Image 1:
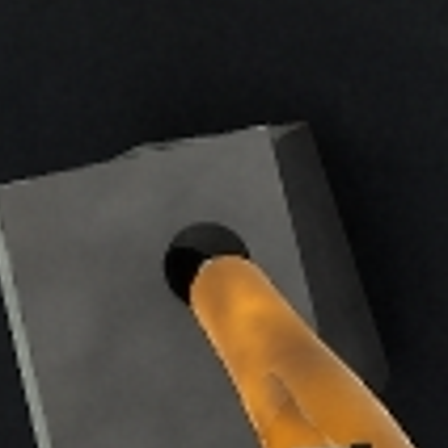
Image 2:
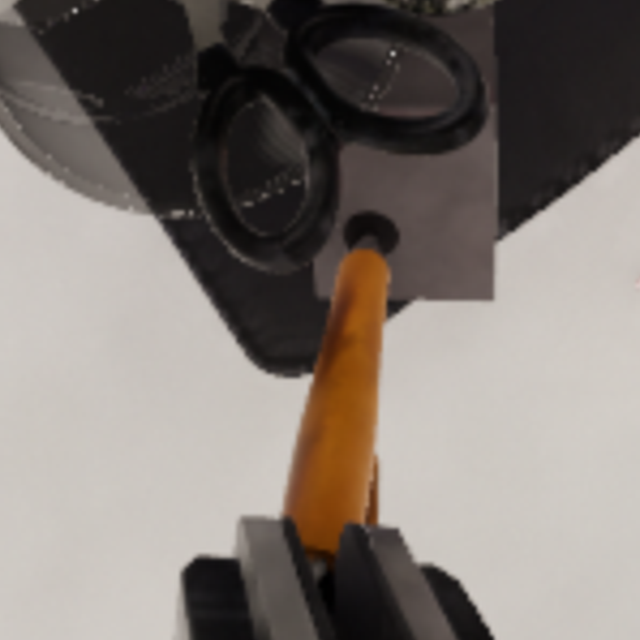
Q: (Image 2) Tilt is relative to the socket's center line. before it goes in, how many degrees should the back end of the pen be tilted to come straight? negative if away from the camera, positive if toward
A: -15°
